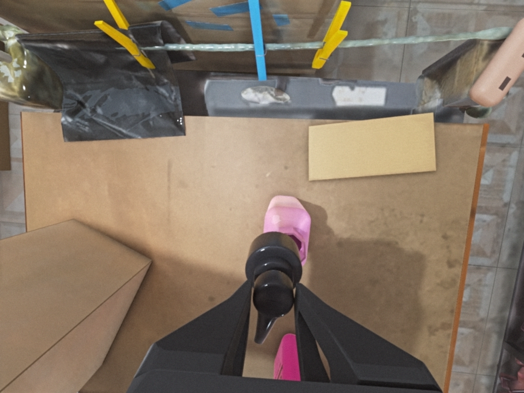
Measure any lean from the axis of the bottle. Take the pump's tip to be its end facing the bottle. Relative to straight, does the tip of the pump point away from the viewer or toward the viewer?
toward
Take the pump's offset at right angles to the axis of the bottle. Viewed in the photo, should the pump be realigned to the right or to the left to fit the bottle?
Right
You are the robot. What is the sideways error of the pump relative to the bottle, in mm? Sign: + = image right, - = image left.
-9.7 mm
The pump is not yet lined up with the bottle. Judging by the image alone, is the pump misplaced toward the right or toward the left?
Toward the left
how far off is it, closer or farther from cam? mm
closer, 2.1 mm
